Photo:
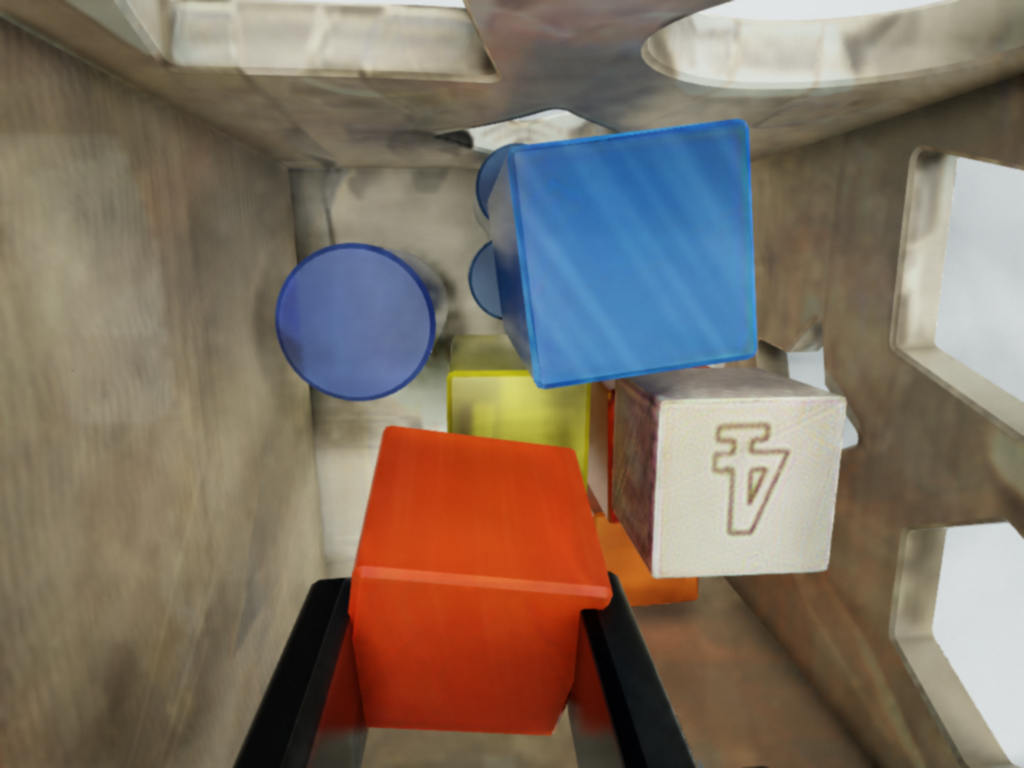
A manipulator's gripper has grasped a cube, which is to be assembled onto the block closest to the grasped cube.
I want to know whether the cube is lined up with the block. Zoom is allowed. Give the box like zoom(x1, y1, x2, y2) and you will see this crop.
zoom(210, 270, 690, 750)
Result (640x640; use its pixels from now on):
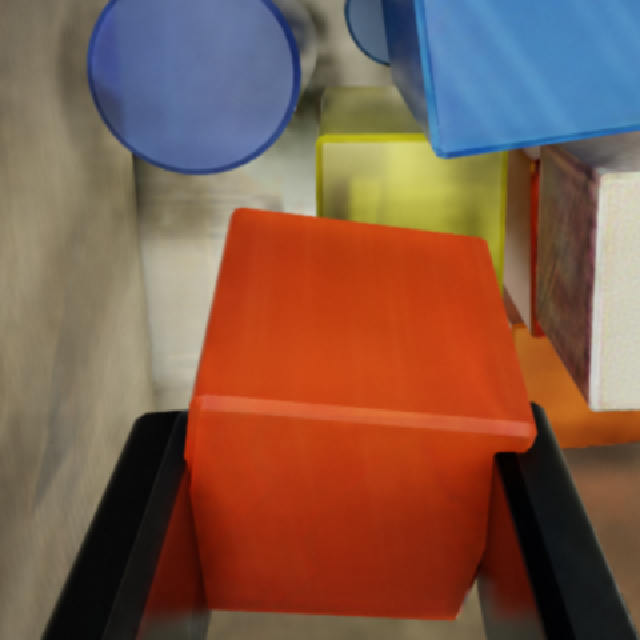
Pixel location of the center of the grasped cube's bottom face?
x=342, y=316
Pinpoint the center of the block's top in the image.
x=412, y=229
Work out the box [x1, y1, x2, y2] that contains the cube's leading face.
[210, 201, 489, 410]
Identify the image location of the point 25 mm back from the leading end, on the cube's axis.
x=343, y=504
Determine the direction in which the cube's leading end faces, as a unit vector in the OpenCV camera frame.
[-0.07, -0.50, 0.86]
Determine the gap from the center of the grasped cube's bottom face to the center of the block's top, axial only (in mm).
22.6 mm
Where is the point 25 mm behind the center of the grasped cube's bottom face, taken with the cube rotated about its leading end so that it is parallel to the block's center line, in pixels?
x=344, y=434
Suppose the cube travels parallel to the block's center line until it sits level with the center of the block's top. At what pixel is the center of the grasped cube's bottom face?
x=342, y=252
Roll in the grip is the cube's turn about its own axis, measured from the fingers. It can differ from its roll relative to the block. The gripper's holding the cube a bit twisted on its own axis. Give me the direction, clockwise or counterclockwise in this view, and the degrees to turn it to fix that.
Counterclockwise, 10°
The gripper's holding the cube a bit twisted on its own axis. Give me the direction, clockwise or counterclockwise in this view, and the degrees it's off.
Clockwise, 10°
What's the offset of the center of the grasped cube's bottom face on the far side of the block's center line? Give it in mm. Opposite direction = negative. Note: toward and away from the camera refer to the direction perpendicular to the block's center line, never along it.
1.9
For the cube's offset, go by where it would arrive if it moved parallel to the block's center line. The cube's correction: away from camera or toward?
Toward the camera.
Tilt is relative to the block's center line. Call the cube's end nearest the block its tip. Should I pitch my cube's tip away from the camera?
Yes.
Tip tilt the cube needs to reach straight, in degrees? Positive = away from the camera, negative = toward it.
+18°
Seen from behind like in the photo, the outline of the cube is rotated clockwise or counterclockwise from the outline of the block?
clockwise
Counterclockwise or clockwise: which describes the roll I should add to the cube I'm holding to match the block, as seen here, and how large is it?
Counterclockwise, 10°.
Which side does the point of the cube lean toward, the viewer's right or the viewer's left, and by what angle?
The viewer's right, 3°
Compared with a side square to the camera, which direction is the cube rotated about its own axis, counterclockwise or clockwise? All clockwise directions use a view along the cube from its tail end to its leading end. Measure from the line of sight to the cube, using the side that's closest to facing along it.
clockwise
